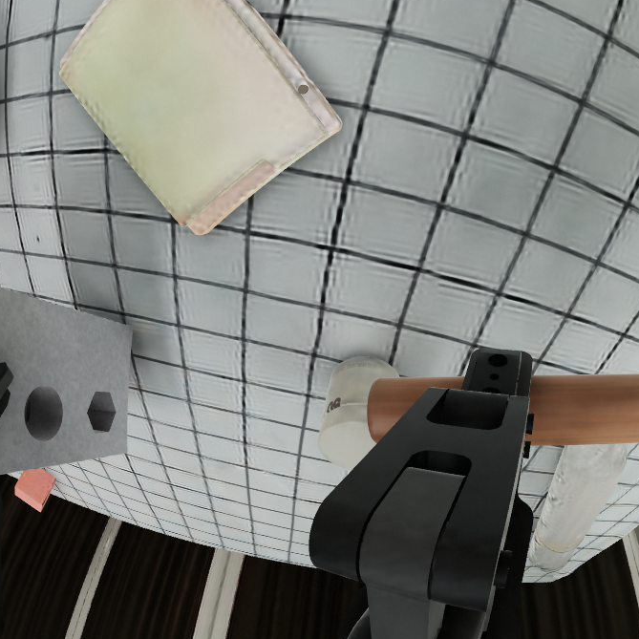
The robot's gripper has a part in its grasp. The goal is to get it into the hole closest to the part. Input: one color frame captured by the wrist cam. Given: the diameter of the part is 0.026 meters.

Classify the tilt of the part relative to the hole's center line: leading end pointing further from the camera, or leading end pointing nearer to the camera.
further
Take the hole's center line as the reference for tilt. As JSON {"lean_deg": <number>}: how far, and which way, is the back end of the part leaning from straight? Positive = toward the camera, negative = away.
{"lean_deg": 13}
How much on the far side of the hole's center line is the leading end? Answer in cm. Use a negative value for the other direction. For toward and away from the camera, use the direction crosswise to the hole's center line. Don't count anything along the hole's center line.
0.21
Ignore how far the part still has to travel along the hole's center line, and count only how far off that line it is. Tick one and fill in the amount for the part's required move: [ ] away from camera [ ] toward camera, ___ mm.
Toward camera, 2.1 mm
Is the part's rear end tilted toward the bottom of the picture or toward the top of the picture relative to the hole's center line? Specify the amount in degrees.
up, 1°
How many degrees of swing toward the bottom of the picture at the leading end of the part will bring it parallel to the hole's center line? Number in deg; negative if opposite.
-1
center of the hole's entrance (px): (44, 413)
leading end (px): (375, 410)
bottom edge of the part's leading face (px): (374, 443)
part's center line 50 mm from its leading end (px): (505, 410)
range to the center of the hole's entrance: 24.3 cm
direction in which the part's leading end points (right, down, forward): [-0.97, 0.01, 0.24]
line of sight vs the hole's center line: 39°
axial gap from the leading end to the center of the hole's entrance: 17.89 cm
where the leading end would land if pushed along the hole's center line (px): (48, 390)
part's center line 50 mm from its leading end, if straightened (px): (501, 414)
